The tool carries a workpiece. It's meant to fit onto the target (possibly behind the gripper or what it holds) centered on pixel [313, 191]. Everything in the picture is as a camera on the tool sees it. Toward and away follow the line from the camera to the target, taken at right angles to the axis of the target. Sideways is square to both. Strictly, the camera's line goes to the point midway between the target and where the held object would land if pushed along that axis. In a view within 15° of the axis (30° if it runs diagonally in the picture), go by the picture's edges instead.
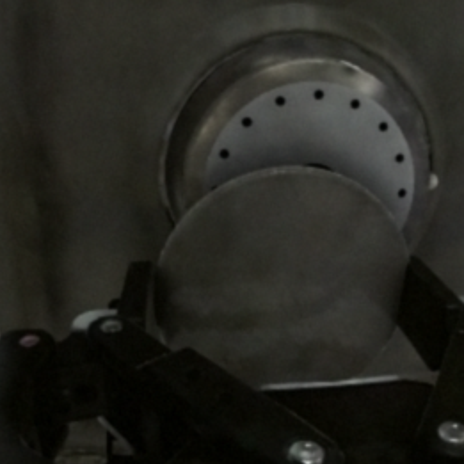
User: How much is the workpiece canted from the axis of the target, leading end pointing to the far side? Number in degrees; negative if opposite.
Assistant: 0.3
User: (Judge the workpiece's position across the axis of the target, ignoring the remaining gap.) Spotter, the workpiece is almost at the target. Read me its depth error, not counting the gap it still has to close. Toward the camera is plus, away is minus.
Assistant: -23.3 mm
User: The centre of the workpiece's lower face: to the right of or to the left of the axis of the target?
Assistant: Left
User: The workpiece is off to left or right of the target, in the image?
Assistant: Left
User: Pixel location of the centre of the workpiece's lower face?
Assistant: (285, 294)
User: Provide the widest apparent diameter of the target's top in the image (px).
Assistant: 215 px
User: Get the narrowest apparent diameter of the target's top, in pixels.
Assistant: 201 px
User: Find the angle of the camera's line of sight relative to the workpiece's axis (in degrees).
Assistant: 29.3°
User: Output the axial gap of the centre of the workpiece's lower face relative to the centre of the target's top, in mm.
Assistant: 8.9 mm
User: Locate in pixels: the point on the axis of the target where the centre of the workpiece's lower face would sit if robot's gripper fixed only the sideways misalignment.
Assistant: (319, 200)
